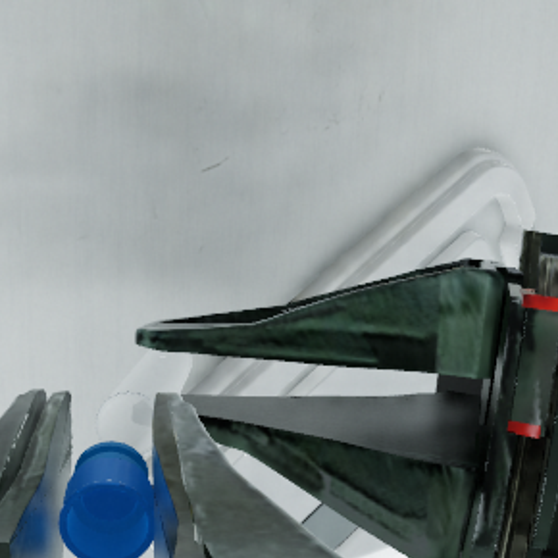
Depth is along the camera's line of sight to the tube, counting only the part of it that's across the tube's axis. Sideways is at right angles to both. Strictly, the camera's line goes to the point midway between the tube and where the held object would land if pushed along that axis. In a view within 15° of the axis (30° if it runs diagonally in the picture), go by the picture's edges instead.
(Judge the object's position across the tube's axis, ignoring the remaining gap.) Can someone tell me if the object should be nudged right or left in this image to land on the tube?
It should be nudged left.
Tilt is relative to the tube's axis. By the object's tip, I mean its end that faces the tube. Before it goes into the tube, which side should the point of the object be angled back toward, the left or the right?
It should be angled back toward the right.
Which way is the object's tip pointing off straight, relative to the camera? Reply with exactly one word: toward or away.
toward
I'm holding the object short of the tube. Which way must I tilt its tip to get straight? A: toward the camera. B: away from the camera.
B
